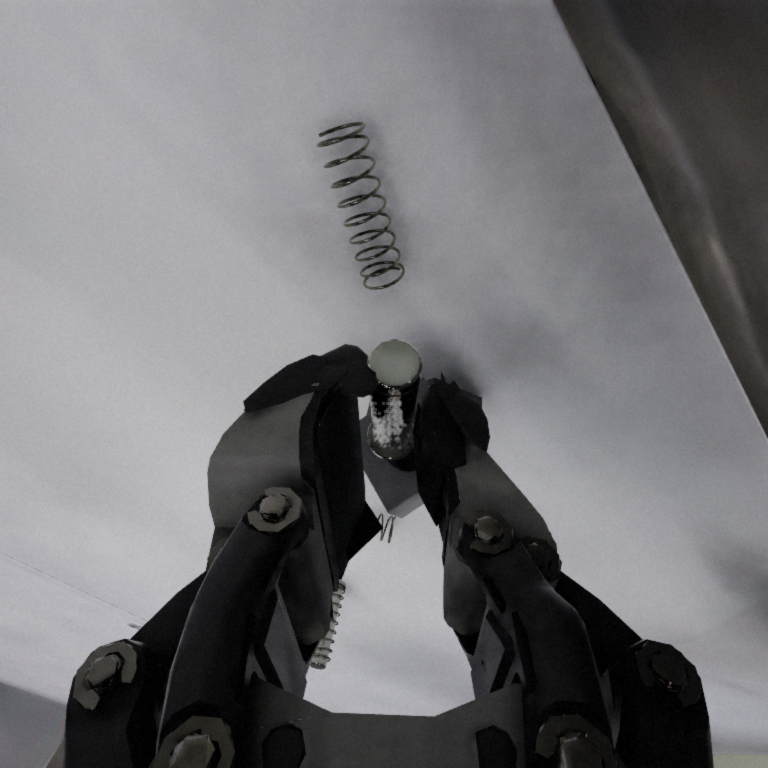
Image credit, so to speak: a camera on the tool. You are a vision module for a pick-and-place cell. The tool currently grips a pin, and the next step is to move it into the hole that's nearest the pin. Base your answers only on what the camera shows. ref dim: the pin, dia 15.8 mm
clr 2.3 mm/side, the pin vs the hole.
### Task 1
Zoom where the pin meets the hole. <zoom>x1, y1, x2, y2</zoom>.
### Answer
<zoom>230, 360, 460, 590</zoom>
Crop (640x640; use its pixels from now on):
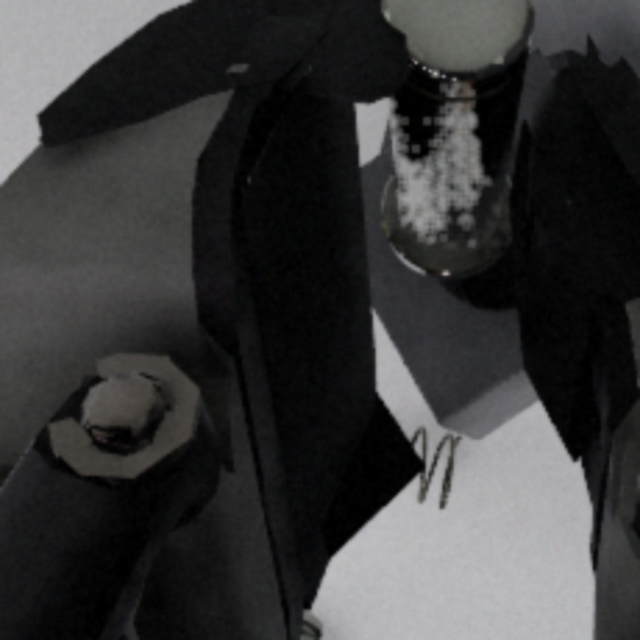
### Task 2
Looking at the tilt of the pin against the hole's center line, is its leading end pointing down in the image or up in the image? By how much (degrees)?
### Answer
0°
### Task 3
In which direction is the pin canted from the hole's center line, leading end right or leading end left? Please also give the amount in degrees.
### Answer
16° left
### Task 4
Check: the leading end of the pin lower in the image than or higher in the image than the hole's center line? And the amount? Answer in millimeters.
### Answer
3 mm lower
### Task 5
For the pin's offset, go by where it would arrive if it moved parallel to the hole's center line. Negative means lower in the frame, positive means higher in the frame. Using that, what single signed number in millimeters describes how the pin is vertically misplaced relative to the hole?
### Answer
-3 mm
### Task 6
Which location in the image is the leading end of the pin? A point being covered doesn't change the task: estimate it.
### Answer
[449, 214]
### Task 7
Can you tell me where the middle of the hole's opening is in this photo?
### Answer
[499, 233]
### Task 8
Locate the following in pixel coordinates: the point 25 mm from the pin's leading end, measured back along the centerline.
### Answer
[451, 147]
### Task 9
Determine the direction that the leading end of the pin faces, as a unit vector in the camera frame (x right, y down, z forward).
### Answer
[0.00, 0.38, 0.93]
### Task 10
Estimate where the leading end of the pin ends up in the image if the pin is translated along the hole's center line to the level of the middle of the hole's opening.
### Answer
[489, 252]
